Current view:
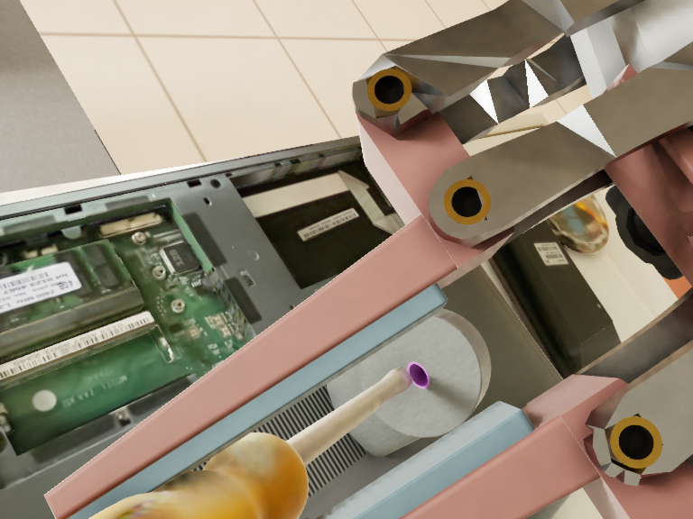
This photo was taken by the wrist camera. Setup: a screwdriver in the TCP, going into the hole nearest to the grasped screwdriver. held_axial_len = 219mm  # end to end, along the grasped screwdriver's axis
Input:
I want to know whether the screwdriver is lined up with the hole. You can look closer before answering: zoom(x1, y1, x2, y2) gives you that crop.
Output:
zoom(370, 320, 470, 420)
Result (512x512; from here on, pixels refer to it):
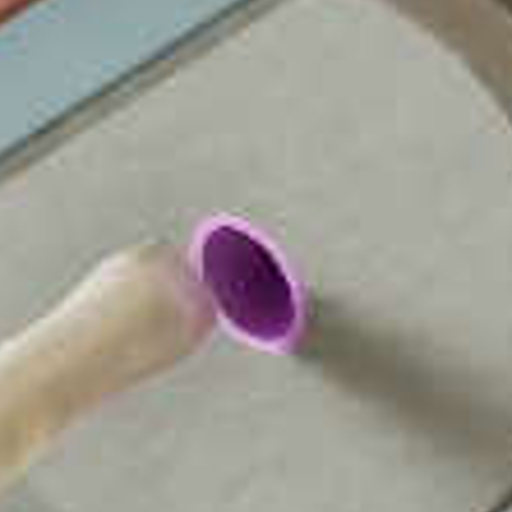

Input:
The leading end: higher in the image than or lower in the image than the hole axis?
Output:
Higher

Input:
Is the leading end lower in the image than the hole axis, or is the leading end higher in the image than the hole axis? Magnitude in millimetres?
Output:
Higher, 0.9 mm

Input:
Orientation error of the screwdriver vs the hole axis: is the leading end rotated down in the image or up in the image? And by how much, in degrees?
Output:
Down, 2°

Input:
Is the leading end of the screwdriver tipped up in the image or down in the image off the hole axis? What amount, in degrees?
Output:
Down, 2°
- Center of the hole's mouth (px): (246, 283)
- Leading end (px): (191, 278)
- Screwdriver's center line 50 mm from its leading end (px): (22, 409)
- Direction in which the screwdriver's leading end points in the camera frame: [0.29, 0.02, 0.96]
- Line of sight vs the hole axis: 18°
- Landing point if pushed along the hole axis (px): (205, 268)
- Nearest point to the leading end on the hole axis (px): (233, 293)
